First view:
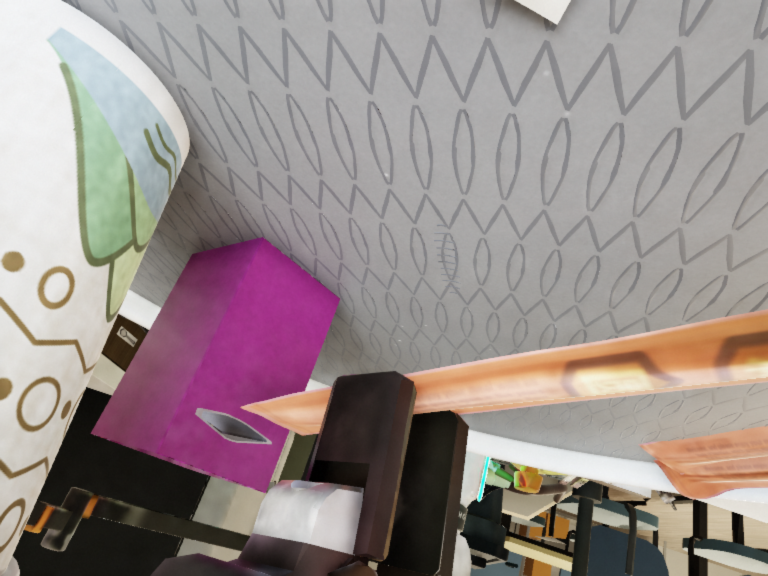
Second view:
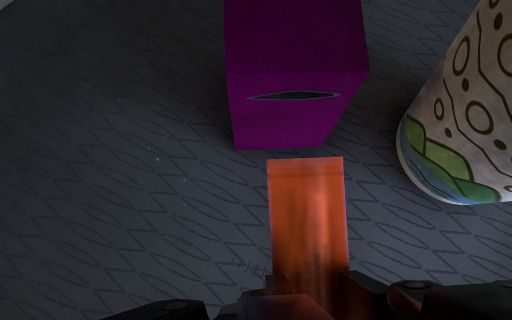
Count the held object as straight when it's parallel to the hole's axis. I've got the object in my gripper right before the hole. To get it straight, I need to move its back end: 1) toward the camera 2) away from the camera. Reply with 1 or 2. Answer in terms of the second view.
1

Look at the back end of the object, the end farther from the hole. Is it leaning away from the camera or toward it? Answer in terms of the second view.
Away

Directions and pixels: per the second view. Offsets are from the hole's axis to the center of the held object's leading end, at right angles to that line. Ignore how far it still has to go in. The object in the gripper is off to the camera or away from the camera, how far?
Away from the camera, 4.5 mm.

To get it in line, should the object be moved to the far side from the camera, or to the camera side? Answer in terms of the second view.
To the camera side, 4.5 mm.

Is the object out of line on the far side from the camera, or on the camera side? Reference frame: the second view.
On the far side from the camera, 4.5 mm.

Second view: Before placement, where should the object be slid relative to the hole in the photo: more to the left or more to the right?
It should be slid more to the left.

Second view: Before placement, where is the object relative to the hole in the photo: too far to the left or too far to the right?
It's too far to the right.

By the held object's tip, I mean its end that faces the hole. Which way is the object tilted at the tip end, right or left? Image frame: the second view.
Right

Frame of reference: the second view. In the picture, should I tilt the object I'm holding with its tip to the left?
Yes

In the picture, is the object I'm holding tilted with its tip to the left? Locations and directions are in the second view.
No
